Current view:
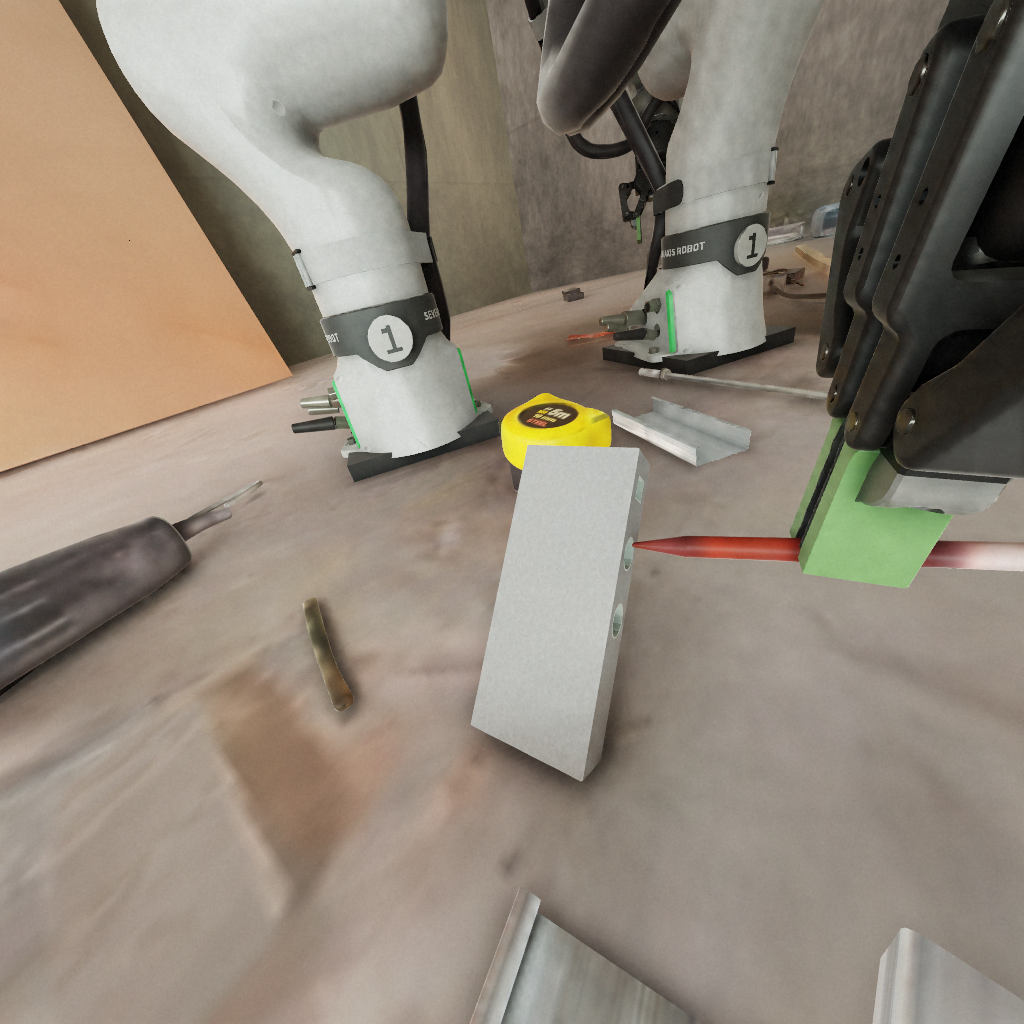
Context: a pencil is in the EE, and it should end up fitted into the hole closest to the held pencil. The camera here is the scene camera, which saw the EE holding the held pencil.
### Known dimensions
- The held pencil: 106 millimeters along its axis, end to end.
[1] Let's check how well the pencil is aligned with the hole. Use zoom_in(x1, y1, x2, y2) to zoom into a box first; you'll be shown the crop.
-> zoom_in(580, 440, 710, 570)
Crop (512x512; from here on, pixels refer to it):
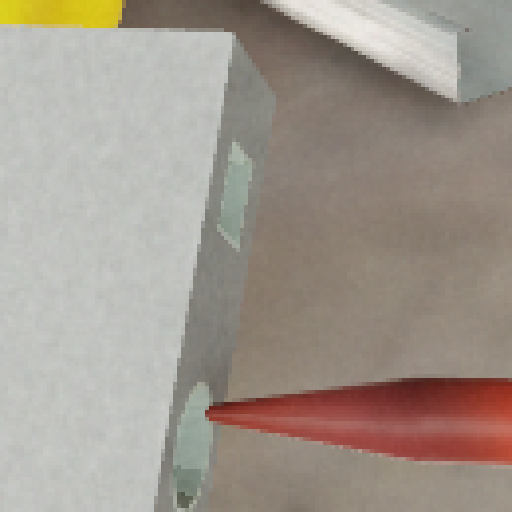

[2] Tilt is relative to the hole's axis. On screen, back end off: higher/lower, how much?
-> Higher, 8°

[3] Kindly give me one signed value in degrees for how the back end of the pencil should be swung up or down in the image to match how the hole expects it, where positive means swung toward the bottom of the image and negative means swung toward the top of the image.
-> +8°

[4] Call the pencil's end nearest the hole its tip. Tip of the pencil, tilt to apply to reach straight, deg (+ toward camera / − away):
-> -5°

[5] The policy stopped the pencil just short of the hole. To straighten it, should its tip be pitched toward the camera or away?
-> Its tip should be pitched away from the camera.

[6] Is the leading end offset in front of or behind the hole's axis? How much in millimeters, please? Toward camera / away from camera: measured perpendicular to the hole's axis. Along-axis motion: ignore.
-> in front, 2.8 mm

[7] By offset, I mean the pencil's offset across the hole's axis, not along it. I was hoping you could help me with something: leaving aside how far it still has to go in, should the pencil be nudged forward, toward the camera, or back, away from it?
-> back

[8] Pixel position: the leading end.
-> [203, 413]

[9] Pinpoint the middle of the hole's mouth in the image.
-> [192, 449]

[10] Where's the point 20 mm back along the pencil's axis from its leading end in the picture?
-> [453, 420]

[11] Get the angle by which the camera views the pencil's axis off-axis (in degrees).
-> 81°

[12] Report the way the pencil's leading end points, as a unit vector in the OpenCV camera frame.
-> [-0.90, 0.01, 0.44]

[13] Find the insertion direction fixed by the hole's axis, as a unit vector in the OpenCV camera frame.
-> [-0.84, -0.11, 0.52]

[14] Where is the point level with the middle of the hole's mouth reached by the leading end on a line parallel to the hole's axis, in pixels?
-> [190, 411]

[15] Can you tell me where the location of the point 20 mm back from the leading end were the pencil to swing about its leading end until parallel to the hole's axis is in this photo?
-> [449, 452]
